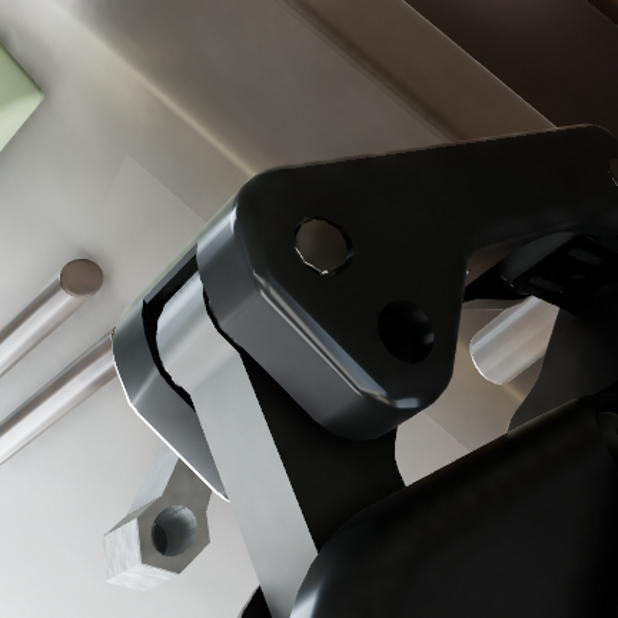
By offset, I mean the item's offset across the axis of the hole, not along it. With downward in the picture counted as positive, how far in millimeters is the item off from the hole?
-1.0 mm
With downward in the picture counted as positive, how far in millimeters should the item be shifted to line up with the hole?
+1.0 mm
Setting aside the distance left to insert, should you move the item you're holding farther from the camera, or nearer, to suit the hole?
Nearer
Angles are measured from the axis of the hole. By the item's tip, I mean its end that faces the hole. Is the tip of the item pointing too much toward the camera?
Yes
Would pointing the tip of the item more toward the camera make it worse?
Yes
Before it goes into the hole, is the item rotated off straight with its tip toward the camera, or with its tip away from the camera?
It's rotated with its tip toward the camera.
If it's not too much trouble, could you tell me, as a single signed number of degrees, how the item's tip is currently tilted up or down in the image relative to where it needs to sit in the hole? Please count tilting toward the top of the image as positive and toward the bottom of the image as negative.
-9°
